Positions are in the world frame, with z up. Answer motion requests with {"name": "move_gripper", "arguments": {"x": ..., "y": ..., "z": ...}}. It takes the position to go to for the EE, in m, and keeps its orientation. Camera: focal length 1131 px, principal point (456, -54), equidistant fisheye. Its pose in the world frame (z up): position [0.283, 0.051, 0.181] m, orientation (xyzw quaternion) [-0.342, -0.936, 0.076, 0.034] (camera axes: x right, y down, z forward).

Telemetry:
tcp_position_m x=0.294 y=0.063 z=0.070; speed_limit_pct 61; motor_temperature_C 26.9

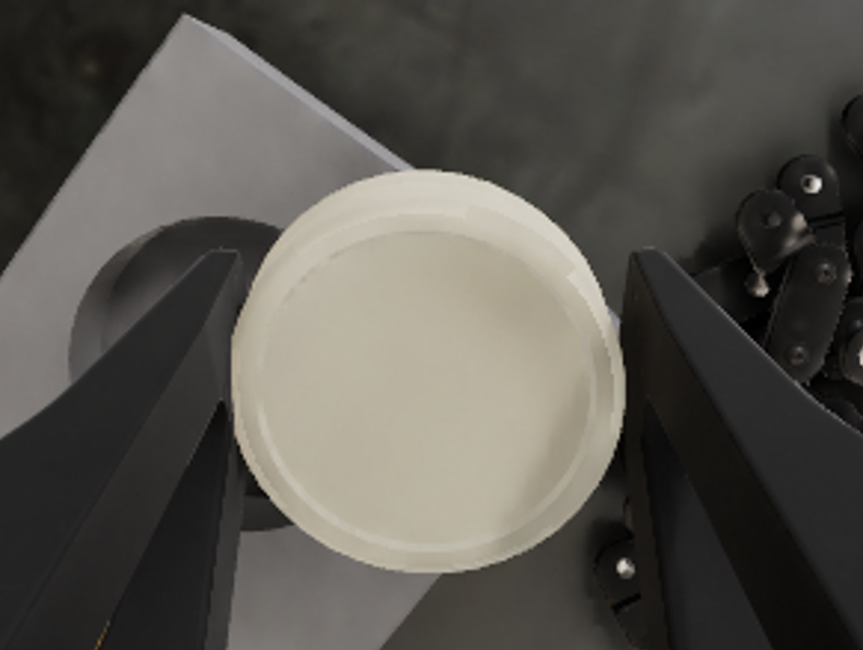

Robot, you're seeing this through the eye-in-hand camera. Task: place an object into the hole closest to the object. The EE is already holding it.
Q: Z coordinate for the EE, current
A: 0.070
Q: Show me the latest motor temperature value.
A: 26.9 C
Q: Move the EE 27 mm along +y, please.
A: {"name": "move_gripper", "arguments": {"x": 0.294, "y": 0.090, "z": 0.070}}
